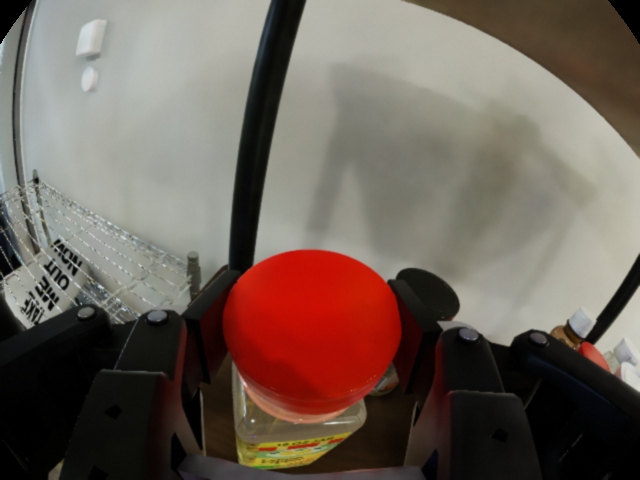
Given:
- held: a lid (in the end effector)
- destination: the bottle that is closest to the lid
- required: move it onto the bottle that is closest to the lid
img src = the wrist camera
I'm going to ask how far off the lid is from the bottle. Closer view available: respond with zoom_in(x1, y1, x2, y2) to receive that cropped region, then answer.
zoom_in(160, 220, 420, 480)
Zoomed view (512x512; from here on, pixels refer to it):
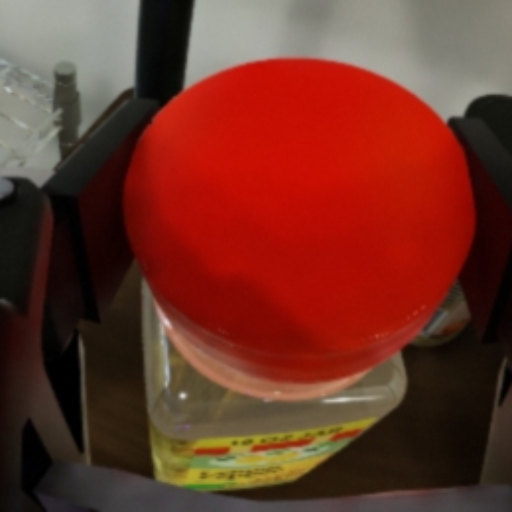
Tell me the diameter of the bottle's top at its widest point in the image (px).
252 px
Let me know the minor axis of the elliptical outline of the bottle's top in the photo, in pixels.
206 px
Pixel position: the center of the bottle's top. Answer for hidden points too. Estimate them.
(280, 281)
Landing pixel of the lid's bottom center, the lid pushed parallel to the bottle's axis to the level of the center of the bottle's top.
(279, 283)
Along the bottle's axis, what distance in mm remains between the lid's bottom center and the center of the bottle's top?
17 mm
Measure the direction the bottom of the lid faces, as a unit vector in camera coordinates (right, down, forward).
[-0.05, 0.77, 0.64]
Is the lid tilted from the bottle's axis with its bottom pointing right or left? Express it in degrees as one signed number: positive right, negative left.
8
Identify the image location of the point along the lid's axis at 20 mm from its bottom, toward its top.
(301, 173)
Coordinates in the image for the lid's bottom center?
(297, 236)
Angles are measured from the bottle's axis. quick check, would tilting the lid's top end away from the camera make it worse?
no
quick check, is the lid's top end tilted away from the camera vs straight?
no
